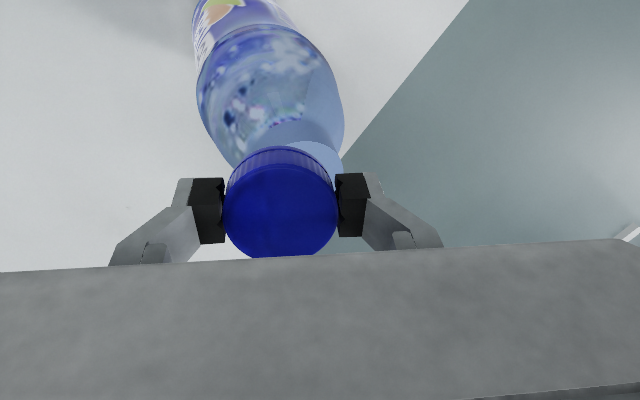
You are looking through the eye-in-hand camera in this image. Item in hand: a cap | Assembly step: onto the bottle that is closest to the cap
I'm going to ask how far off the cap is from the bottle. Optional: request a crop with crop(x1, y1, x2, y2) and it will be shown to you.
crop(170, 120, 400, 350)
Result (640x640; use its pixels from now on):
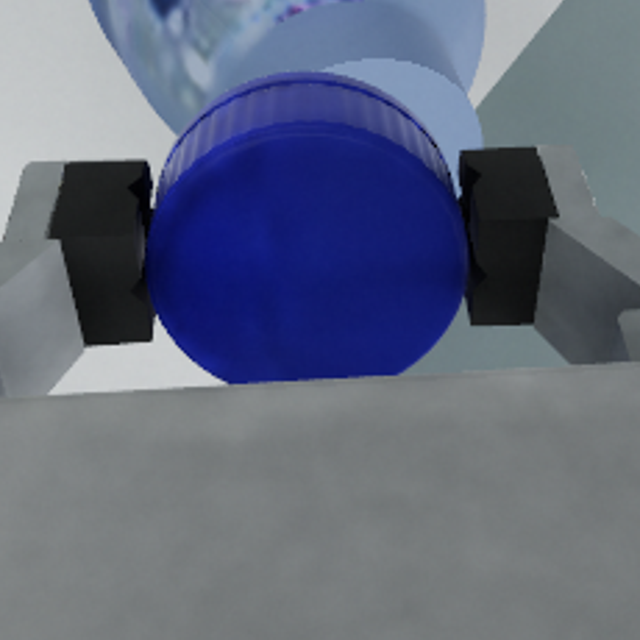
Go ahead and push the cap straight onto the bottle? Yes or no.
No. Swing the cap's back end 5° right and 15° to the far side, pivoting on its leading end. Move the cap 10.1 mm right. Then guide it straight on.
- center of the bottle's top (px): (367, 163)
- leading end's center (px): (308, 210)
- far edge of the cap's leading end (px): (349, 329)
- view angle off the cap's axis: 26°
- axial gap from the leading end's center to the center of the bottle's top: 5.4 mm
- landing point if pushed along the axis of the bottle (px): (300, 187)
